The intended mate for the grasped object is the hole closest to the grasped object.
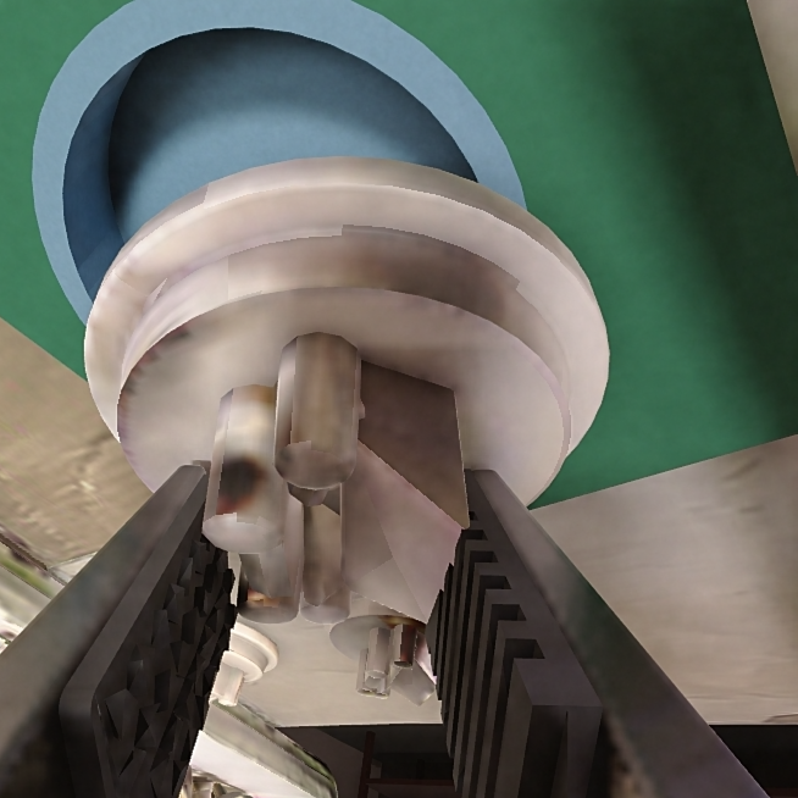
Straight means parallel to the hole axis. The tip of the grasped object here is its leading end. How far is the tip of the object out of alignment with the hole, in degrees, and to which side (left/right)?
9 degrees, left

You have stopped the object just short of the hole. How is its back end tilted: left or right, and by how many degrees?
Right, 9°

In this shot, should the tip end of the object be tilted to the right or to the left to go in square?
It should be tilted to the right.

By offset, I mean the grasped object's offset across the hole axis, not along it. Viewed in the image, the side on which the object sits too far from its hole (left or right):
Right

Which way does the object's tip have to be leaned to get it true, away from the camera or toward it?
Away

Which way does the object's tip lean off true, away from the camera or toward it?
Toward

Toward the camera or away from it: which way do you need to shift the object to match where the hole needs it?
Away

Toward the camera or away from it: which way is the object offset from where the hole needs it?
Toward

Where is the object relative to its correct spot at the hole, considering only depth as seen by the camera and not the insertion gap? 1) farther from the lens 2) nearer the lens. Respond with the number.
2
